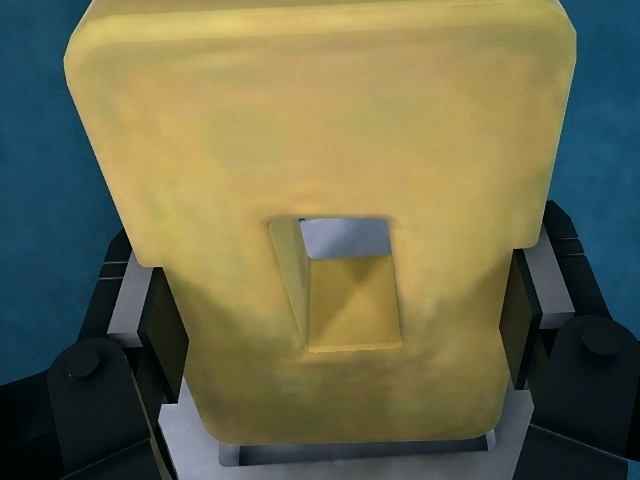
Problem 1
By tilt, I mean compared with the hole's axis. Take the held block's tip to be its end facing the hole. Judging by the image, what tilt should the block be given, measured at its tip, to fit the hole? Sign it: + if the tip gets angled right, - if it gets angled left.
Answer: 8°

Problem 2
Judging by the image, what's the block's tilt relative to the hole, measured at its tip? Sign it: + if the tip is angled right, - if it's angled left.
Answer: -8°

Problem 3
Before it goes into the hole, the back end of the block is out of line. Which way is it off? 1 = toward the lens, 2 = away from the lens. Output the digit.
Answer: 2

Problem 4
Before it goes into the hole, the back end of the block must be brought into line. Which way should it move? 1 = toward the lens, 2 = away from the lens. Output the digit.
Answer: 1

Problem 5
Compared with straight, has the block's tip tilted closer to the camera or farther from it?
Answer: Closer to the camera.
